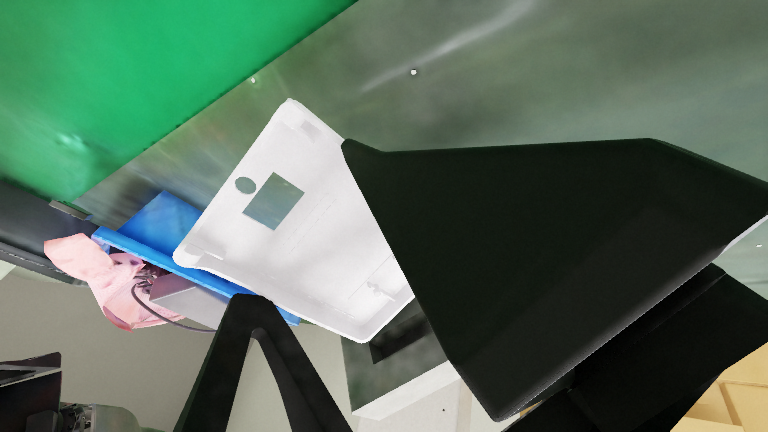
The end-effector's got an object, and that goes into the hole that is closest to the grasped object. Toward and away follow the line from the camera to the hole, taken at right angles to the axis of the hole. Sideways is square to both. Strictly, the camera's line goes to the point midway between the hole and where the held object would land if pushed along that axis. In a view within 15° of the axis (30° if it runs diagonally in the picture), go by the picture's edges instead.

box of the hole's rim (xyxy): [368, 273, 499, 365]
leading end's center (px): [410, 291]
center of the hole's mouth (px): [428, 319]
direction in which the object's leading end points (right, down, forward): [0.72, 0.53, 0.44]
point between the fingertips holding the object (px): [299, 231]
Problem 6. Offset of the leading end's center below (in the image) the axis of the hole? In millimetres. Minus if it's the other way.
-4.1
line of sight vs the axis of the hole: 30.2°
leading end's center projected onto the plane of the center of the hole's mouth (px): [428, 307]
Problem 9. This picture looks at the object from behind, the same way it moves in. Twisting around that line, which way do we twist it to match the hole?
Clockwise.
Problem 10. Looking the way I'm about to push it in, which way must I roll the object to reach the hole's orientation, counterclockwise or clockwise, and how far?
Clockwise, 4.7°.
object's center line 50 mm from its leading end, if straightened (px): [345, 232]
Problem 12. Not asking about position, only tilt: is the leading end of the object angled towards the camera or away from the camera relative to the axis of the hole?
towards
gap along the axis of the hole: 19.8 mm
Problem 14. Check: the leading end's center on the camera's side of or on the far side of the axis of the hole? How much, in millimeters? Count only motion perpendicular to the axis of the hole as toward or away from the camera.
far side, 4.5 mm
